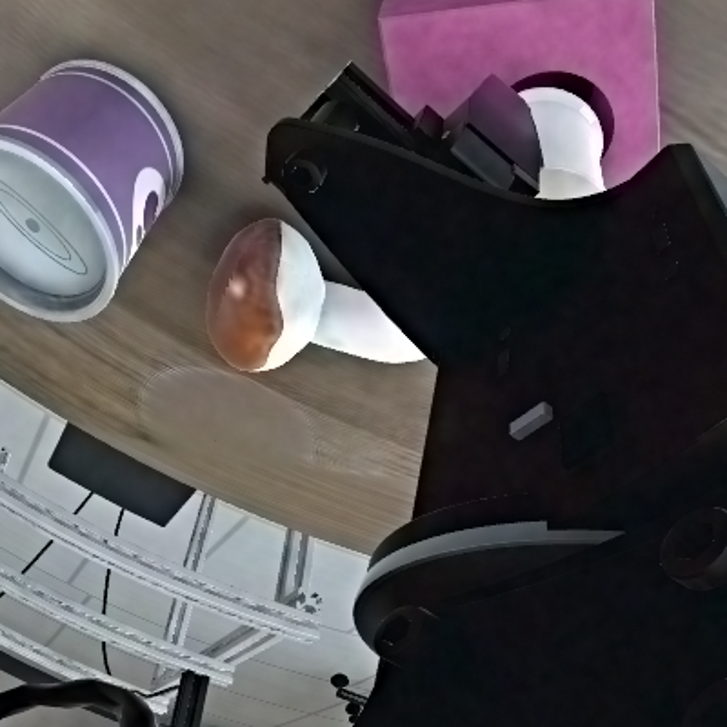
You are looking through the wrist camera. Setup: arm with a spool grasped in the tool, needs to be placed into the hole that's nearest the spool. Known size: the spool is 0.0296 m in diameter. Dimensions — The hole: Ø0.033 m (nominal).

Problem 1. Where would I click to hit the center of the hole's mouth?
(550, 130)
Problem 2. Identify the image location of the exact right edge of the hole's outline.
(613, 112)
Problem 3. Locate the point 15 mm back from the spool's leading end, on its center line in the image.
(544, 166)
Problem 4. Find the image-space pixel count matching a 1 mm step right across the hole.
3.9
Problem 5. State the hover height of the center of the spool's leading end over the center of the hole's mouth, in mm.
2.5
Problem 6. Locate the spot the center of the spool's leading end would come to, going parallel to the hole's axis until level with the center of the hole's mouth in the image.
(542, 137)
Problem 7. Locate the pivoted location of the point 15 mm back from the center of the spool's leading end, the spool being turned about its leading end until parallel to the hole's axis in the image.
(551, 171)
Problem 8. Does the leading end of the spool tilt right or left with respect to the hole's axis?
Right
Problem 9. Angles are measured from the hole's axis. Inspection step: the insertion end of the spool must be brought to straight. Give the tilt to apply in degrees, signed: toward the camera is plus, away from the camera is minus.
7°
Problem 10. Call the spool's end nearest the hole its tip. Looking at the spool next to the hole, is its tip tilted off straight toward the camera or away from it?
Its tip is tilted off away from the camera.
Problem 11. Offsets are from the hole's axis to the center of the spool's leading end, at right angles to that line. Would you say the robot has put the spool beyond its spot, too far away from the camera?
Yes
